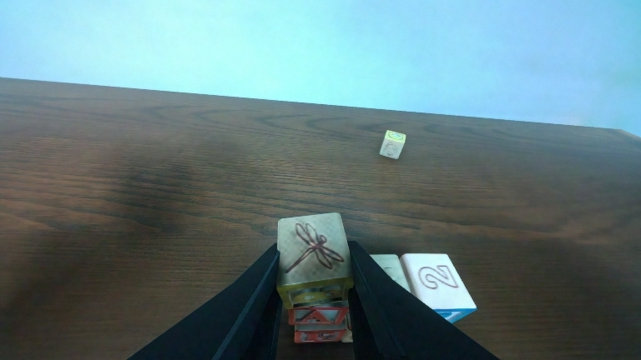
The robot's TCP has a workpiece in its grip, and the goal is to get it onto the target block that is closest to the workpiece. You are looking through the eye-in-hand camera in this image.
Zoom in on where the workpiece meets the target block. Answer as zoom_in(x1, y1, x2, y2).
zoom_in(270, 220, 390, 340)
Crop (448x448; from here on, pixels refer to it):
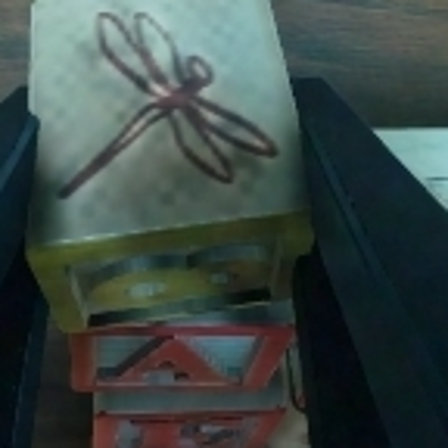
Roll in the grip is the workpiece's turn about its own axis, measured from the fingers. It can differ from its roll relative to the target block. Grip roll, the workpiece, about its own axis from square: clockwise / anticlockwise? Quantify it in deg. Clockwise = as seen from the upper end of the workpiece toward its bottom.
Anticlockwise, 7 degrees
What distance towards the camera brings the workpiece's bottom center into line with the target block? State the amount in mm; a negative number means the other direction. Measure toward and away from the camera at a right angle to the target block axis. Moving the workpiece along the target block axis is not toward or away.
0
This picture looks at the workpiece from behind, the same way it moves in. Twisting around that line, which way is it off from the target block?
Counterclockwise.
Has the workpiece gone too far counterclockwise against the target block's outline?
Yes
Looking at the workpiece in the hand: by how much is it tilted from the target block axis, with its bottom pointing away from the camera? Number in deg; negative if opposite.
4
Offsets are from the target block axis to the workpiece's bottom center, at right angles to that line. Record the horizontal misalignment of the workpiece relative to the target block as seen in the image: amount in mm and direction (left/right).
2 mm left
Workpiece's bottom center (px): [168, 196]
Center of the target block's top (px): [183, 207]
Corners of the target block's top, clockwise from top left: [89, 106], [272, 111], [297, 328], [70, 327]
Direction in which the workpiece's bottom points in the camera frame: [0.01, 0.72, 0.69]
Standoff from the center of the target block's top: 3 mm
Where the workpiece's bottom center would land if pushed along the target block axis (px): [167, 206]
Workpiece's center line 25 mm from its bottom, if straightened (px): [185, 100]
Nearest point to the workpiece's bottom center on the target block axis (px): [185, 196]
